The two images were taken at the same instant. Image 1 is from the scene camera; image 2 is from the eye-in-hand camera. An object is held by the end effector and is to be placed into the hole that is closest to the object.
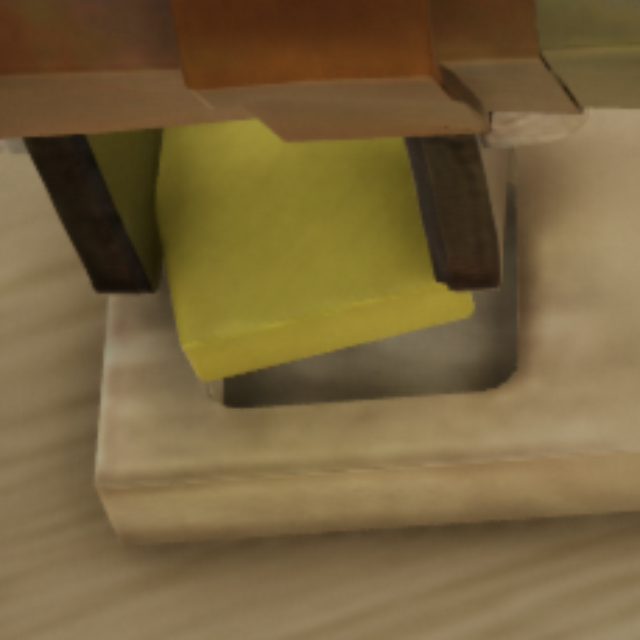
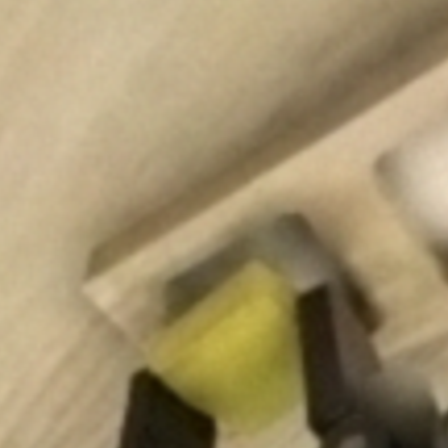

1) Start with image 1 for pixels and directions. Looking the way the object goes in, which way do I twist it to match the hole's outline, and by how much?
Clockwise, 11°
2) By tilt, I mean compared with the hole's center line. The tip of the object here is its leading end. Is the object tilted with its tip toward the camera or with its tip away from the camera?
It's tilted 8° with its tip away from the camera.
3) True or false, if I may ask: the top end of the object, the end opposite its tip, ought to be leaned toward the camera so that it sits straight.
False
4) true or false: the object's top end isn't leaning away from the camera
true
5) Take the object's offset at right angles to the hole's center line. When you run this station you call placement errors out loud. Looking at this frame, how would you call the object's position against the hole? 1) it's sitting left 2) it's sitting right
1
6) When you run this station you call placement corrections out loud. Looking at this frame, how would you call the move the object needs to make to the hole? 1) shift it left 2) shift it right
2
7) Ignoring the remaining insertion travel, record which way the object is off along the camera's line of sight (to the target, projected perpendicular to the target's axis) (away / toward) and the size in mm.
Away, 2 mm
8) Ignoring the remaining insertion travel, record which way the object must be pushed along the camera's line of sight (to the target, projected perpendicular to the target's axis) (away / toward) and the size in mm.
Toward, 2 mm
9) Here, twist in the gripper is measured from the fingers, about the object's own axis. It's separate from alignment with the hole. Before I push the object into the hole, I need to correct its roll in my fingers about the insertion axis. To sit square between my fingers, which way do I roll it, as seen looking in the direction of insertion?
Clockwise
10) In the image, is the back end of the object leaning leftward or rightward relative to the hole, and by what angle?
Leftward, 3°
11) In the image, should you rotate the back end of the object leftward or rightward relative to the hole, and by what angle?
Rightward, 3°
